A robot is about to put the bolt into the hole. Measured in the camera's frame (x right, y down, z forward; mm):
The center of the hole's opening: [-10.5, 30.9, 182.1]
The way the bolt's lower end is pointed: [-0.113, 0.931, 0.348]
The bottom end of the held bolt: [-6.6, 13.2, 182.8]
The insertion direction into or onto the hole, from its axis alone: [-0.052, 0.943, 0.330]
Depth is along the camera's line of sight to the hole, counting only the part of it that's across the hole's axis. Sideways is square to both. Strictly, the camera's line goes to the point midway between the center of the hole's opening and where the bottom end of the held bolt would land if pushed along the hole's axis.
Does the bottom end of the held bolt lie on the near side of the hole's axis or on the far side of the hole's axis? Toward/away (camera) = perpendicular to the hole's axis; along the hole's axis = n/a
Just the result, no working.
Far side
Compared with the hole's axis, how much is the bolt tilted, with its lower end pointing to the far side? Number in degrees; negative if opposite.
1.3
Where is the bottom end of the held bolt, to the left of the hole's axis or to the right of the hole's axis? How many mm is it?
Right, 3.2 mm
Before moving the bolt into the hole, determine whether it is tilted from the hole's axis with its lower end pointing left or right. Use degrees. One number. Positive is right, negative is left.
-3.5
